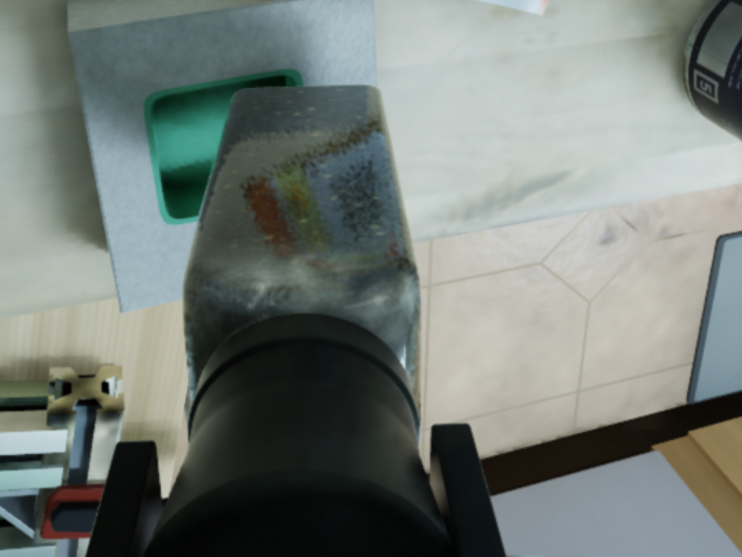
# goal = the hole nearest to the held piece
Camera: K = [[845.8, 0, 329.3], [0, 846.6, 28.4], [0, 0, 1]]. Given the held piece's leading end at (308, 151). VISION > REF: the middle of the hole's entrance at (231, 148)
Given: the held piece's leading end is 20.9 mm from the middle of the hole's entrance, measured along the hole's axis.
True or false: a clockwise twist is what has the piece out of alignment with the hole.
True
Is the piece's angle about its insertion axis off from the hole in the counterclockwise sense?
No.
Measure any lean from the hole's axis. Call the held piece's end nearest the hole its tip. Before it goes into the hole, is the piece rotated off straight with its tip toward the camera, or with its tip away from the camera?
It's rotated with its tip away from the camera.
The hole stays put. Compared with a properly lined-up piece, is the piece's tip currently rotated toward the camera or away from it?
The tip is rotated 9° away from the camera.
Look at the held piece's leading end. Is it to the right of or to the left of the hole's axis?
Right
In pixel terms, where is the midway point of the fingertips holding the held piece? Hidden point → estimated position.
(299, 463)
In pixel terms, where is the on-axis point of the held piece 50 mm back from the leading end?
(307, 222)
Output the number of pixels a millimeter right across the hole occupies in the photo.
2.7
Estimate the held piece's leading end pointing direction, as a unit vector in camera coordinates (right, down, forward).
[-0.01, -0.29, 0.96]
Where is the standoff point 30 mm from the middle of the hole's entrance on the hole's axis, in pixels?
(246, 189)
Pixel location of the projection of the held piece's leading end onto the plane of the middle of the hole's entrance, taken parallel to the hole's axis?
(294, 125)
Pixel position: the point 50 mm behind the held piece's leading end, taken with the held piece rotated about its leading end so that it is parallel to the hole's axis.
(351, 229)
